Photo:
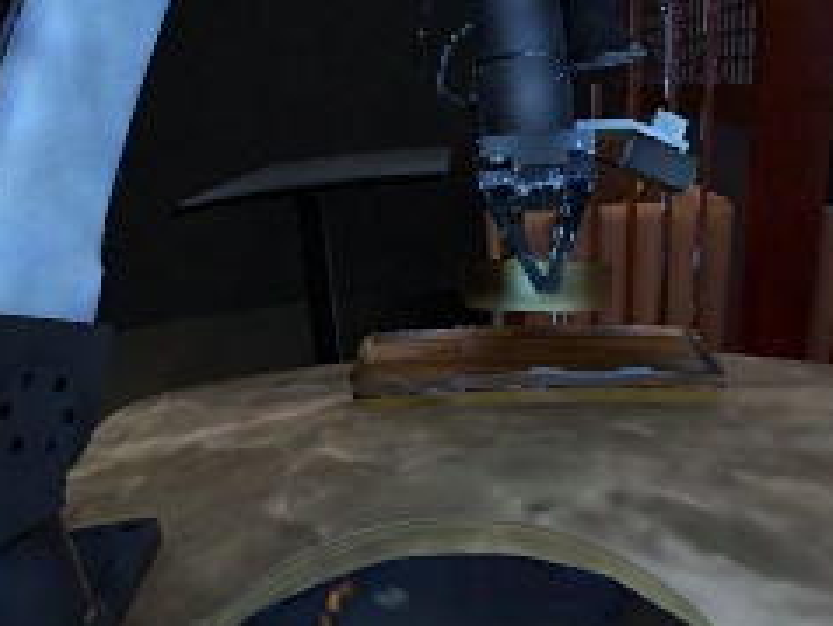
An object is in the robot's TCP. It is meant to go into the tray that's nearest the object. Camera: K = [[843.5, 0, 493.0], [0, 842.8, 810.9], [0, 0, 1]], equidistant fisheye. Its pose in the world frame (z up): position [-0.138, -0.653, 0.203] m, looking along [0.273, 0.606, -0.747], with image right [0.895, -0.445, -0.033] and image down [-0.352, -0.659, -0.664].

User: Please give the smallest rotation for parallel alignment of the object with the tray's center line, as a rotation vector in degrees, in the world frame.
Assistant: [8, -6, 0]
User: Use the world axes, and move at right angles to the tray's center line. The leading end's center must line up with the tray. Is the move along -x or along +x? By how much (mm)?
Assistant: Hard to tell from this view: probably between 13 mm -x and 1 mm -x. I'd look again from closer, or from another side.
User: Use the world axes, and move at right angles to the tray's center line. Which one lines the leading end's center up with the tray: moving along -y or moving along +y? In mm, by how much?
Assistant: Can't tell exactly from this view: probably between 9 mm -y and 10 mm +y. A closer look or another angle would help.
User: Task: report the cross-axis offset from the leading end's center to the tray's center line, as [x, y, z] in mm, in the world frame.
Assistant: [-3.9, -2.4, 0.0]
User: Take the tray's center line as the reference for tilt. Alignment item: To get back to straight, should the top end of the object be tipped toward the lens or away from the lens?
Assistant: The top end should be tipped 10° toward the lens.
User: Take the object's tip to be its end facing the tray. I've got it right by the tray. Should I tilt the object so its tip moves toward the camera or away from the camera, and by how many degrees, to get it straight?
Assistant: Tip away from the camera, 10°
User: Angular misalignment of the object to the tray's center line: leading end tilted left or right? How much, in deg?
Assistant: 1° left
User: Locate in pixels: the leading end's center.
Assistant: (537, 306)
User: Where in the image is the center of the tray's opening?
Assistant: (534, 346)
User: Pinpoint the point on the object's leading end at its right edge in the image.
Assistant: (610, 308)
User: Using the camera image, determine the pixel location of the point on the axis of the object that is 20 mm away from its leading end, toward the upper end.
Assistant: (537, 278)
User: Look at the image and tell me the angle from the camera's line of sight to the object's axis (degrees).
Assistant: 86
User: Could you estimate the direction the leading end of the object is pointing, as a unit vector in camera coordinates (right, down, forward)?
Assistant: [0.01, 0.78, 0.62]
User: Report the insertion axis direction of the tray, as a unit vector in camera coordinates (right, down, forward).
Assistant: [0.03, 0.66, 0.75]
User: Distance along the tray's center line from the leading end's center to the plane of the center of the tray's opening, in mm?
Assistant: Unclear from this far: about 0 to 63 mm. A closer look would help.
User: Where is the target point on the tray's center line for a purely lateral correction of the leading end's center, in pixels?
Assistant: (534, 307)
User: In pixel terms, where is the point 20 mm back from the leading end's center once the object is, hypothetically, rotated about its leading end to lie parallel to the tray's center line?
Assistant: (537, 279)
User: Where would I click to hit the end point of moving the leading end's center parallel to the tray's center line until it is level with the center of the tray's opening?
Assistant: (538, 344)
